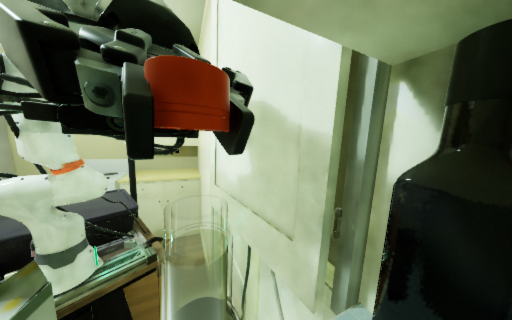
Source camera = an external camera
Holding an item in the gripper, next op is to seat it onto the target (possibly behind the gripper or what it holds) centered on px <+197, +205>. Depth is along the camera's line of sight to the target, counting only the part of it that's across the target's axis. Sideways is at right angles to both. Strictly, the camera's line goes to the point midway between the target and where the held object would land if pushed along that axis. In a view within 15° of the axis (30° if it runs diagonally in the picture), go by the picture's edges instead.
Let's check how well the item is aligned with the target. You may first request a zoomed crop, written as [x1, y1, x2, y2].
[60, 40, 300, 280]
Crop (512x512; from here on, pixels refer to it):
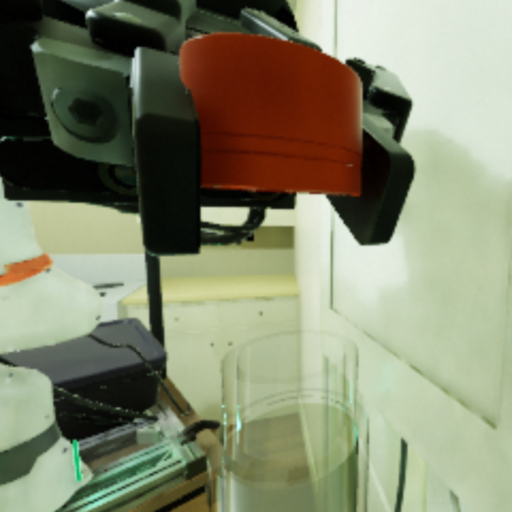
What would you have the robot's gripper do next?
Shift the item 2.2 mm right and 3.6 mm towards the camera. Then guide it straight on.
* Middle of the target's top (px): (294, 352)
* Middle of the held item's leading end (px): (281, 191)
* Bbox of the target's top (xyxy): [221, 329, 357, 384]
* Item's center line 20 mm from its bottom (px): (279, 85)
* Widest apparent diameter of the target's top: 137 px
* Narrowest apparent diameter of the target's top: 52 px
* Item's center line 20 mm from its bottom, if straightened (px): (280, 86)
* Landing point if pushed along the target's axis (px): (283, 346)
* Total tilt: 2 degrees
